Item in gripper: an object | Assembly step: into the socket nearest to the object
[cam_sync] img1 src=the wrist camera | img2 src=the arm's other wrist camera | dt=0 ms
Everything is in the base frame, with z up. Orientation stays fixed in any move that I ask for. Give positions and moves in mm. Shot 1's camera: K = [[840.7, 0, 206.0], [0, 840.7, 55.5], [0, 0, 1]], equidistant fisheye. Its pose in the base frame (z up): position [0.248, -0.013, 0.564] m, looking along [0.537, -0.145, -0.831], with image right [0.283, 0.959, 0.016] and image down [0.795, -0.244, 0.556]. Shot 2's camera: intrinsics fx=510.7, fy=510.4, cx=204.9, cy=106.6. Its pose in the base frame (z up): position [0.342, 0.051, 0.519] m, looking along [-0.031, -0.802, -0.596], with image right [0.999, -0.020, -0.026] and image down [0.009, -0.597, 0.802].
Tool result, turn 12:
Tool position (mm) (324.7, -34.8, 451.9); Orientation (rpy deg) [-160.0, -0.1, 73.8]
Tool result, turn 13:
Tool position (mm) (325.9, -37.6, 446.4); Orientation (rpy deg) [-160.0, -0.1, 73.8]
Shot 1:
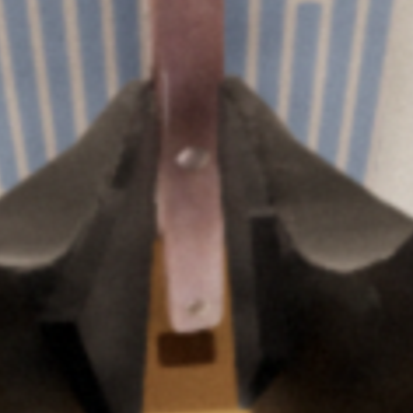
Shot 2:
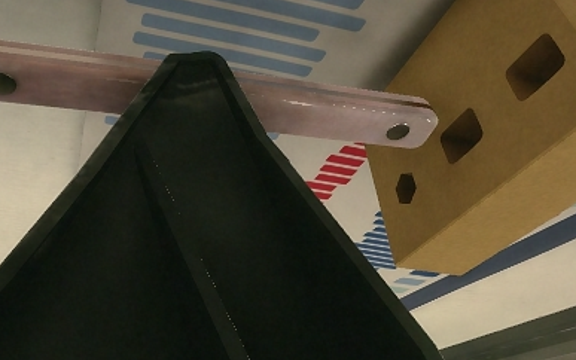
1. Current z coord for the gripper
446.4 mm
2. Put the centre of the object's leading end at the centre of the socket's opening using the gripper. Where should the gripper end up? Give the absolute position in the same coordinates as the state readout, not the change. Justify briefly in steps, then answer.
Now at (325.9, -37.6, 446.4)
Move by (9.4, -4.8, 0.3)
x: 325.9 + 9.4 = 335.3
y: -37.6 - 4.8 = -42.4
z: 446.4 + 0.3 = 446.7
Final answer: (335.3, -42.4, 446.7)
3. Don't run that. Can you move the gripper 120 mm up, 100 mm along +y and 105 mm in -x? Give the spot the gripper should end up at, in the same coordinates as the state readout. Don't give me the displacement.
(220.9, 62.4, 566.4)
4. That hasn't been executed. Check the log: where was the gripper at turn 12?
(324.7, -34.8, 451.9)
